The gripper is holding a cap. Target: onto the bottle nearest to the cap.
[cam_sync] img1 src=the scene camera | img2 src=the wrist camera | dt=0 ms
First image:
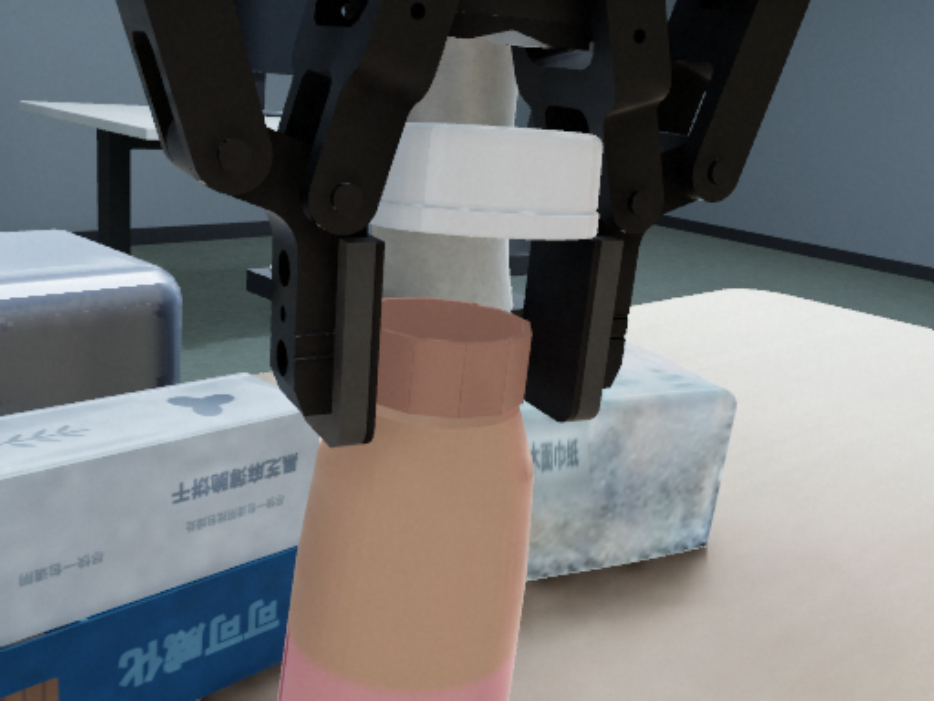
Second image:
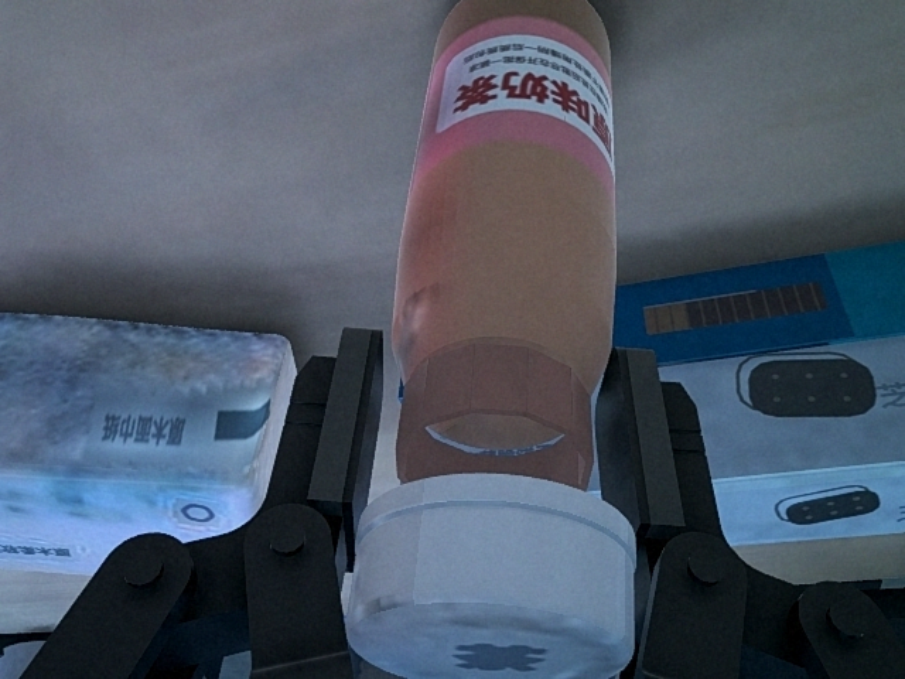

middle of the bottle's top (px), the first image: [443, 317]
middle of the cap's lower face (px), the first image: [481, 228]
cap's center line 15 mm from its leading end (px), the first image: [487, 143]
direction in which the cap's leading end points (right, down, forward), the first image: [-0.06, 0.98, 0.19]
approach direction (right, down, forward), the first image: [-0.09, 0.96, 0.28]
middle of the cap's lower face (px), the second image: [495, 537]
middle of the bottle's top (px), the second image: [492, 470]
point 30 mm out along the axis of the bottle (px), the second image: [488, 638]
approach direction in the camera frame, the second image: [0.06, -0.73, 0.68]
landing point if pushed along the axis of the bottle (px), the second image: [498, 432]
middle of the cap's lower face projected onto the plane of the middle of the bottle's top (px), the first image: [471, 333]
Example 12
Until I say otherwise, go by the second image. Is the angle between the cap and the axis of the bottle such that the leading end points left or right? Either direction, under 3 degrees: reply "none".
none
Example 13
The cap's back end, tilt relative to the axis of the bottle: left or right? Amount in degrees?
left, 1 degree
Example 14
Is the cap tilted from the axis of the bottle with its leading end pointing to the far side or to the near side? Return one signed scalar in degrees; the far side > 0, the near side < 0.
-5
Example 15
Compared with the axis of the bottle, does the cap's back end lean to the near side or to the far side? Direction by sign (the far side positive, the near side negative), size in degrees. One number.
5
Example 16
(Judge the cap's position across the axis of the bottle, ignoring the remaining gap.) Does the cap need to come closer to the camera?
No.
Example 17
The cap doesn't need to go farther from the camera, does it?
Yes, it does.
